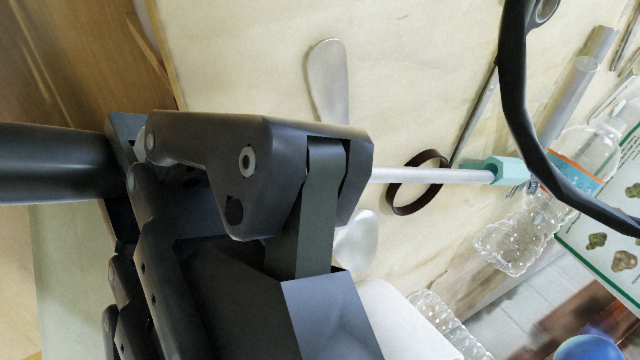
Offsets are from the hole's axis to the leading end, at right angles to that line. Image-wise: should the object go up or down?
Up

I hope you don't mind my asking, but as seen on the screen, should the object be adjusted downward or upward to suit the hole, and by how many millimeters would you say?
Upward, 5.5 mm

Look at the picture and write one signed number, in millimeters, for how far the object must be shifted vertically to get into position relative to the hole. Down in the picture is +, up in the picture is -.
-5.5 mm
